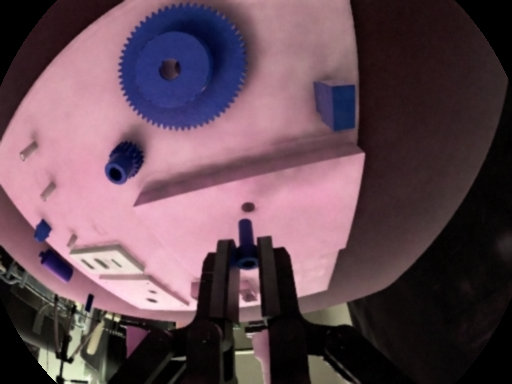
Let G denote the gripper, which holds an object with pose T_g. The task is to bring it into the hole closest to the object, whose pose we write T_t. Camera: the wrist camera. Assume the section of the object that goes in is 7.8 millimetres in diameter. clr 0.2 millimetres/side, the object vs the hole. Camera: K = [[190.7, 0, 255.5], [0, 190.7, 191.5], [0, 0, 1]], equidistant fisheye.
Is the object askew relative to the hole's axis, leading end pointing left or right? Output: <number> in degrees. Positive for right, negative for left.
0
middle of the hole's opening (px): x=248, y=207
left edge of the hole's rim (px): x=241, y=208
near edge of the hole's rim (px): x=248, y=202
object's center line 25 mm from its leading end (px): x=248, y=261
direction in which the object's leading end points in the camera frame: [-0.10, -0.62, 0.78]
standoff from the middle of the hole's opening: 12.2 mm
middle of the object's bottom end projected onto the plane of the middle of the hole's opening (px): x=243, y=207
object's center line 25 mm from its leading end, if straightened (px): x=248, y=261
